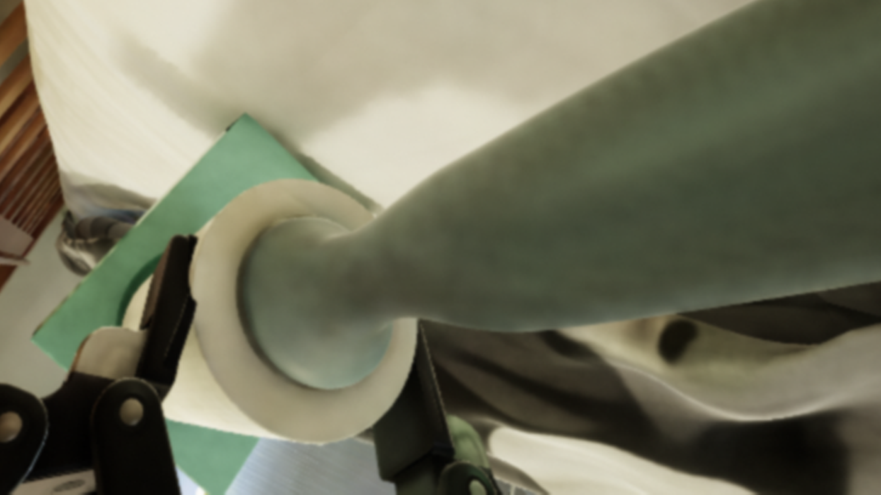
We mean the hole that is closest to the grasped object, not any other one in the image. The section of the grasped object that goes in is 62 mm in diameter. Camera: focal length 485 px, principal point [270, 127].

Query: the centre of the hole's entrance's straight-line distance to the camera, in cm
22.6 cm
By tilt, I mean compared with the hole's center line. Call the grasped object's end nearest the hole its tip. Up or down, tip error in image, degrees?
Down 11°
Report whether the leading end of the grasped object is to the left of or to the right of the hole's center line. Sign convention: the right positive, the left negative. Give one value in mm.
1
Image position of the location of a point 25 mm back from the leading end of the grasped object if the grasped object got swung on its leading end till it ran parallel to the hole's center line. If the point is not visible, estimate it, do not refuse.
[213, 343]
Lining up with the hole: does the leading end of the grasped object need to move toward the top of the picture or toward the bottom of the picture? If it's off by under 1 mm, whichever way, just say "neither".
up
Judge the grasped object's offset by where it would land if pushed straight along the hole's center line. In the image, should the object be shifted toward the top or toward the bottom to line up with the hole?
Toward the top
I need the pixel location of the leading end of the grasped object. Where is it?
[197, 334]
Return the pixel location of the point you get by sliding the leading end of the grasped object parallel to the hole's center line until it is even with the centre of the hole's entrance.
[193, 332]
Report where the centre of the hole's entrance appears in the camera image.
[192, 320]
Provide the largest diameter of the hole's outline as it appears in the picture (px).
159 px
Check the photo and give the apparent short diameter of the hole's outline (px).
142 px
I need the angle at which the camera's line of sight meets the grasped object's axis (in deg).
17°
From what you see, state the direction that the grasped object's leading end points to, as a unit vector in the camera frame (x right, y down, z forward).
[-0.41, 0.44, 0.80]
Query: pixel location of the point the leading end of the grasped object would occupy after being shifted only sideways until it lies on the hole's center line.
[196, 321]
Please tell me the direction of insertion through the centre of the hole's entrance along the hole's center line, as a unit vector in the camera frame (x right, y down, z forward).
[-0.37, 0.26, 0.89]
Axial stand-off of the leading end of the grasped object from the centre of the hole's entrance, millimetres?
Unclear when looking along the axis: roughly 0 to 21 mm. A look from the side would settle it.
